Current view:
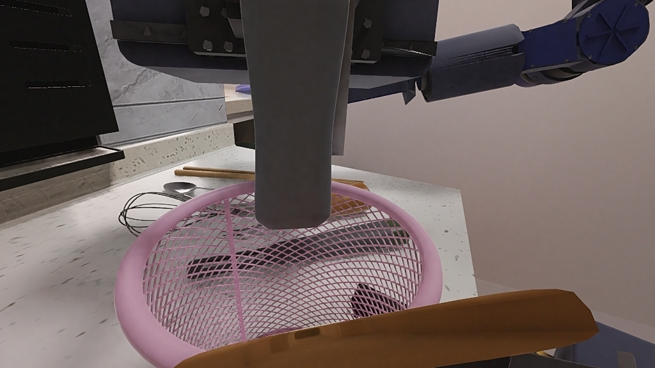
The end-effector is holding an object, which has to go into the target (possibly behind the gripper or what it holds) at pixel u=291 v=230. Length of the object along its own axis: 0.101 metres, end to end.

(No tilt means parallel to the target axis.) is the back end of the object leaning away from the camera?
yes
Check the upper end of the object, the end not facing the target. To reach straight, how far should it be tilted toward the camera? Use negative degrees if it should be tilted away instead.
2.7°
